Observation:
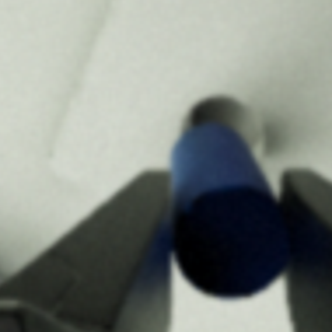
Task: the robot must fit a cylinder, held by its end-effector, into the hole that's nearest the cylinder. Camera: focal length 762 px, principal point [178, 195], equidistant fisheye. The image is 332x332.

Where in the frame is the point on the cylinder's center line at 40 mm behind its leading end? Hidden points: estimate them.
[227, 224]
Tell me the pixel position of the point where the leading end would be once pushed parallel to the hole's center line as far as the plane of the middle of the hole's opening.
[214, 152]
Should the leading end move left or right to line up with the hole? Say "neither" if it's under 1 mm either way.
neither
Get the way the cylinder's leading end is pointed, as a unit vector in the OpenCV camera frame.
[-0.02, -0.26, 0.97]
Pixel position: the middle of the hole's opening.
[222, 136]
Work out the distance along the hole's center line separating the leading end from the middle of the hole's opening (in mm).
7.5 mm
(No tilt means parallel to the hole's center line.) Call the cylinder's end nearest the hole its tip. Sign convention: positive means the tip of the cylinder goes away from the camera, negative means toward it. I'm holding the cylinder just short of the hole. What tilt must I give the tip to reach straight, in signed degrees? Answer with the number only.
-9
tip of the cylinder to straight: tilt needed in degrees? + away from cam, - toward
-9°
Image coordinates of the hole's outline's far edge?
[208, 173]
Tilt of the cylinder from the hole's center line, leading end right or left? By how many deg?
Left, 8°
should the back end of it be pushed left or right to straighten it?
left
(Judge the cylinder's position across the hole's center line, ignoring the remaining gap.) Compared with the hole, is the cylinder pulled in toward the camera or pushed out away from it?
Pushed out
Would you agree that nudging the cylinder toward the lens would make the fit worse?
No
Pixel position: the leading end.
[210, 163]
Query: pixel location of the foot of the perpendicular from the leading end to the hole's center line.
[218, 147]
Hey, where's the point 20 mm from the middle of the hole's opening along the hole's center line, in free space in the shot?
[210, 167]
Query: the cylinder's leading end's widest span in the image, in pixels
83 px
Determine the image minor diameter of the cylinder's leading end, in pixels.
80 px
